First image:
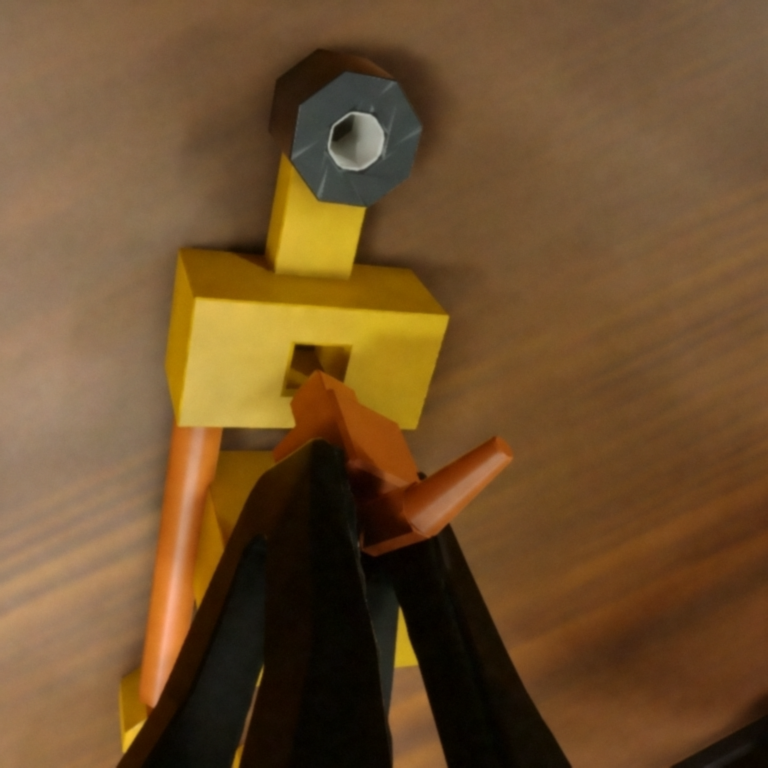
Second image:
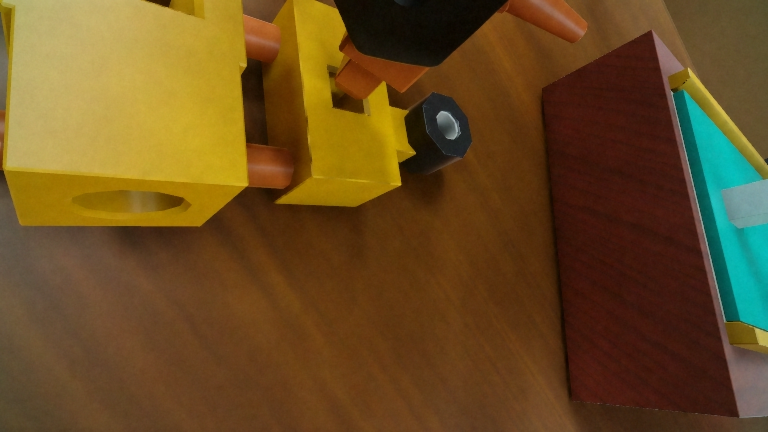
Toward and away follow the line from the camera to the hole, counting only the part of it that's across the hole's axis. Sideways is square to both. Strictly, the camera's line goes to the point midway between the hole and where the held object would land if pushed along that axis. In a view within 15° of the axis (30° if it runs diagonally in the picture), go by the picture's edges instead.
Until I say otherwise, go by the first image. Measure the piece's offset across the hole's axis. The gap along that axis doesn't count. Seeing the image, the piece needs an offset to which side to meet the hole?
The right

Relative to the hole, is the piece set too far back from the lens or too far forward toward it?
Too far back from the lens, 1.5 mm.

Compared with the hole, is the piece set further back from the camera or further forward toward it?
Further back

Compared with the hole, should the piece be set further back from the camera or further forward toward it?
Further forward

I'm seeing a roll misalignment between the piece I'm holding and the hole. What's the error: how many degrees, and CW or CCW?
26° CW

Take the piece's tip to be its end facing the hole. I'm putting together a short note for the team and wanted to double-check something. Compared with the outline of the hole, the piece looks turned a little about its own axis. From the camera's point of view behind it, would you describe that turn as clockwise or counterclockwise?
Clockwise

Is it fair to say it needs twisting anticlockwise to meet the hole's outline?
Yes

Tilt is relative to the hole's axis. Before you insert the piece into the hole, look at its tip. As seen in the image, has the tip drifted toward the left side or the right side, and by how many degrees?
The right side, 5 degrees

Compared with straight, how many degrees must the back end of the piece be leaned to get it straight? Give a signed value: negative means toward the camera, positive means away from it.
-3°
